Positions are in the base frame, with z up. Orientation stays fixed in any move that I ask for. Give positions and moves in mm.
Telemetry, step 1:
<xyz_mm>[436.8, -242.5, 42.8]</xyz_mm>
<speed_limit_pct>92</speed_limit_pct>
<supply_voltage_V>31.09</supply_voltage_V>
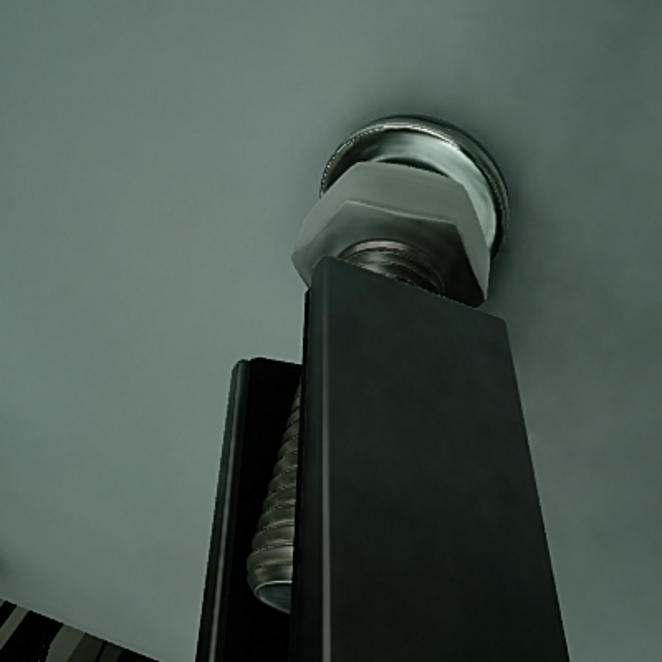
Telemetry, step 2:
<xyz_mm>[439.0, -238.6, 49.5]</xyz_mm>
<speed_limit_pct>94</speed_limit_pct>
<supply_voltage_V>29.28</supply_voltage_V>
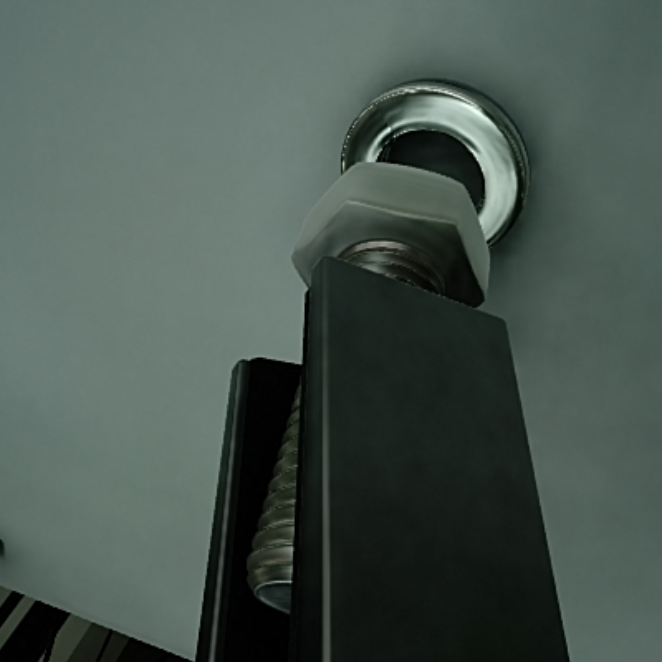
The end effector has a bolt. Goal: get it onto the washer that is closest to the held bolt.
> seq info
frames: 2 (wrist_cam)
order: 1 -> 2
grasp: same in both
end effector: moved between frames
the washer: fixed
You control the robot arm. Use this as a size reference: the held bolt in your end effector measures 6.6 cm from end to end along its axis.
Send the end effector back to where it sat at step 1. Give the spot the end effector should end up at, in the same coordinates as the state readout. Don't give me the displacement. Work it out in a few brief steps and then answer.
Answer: Now at [439.0, -238.6, 49.5]
Move by [-2.2, -3.9, -6.7]
x: 439.0 - 2.2 = 436.8
y: -238.6 - 3.9 = -242.5
z: 49.5 - 6.7 = 42.8
Final answer: [436.8, -242.5, 42.8]
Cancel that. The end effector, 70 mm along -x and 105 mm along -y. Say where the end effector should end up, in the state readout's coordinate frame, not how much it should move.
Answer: [369.0, -343.6, 49.5]
